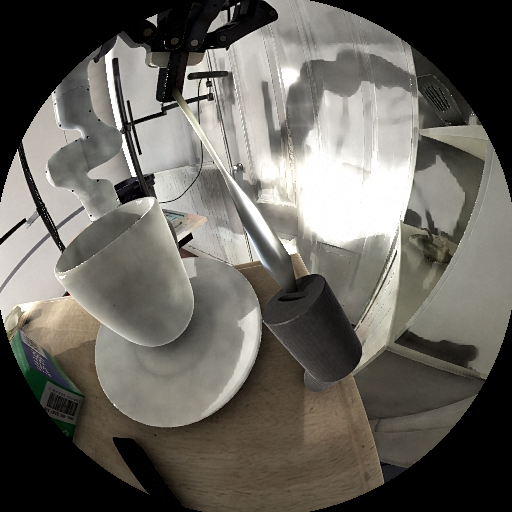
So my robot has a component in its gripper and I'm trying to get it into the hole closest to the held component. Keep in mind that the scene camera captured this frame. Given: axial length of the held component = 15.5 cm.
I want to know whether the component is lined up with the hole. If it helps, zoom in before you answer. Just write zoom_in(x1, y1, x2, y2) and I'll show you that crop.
zoom_in(170, 170, 360, 360)
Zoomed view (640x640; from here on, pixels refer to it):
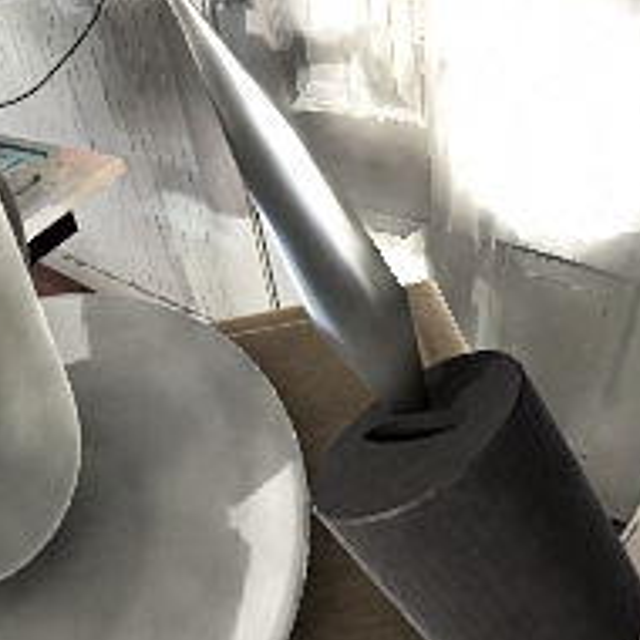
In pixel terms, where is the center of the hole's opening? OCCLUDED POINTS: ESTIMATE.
(411, 428)
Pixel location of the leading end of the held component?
(411, 412)
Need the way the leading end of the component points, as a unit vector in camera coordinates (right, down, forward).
[0.49, 0.87, 0.06]
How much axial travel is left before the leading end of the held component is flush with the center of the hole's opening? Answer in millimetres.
1.4 mm
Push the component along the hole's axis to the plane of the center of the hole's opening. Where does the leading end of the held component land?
(417, 420)
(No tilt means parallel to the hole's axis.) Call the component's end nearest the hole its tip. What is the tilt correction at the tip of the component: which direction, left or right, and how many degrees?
Right, 7°
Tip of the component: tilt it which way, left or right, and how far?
7° to the right
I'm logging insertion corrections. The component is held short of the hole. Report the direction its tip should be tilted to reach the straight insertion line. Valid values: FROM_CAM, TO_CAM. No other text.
FROM_CAM
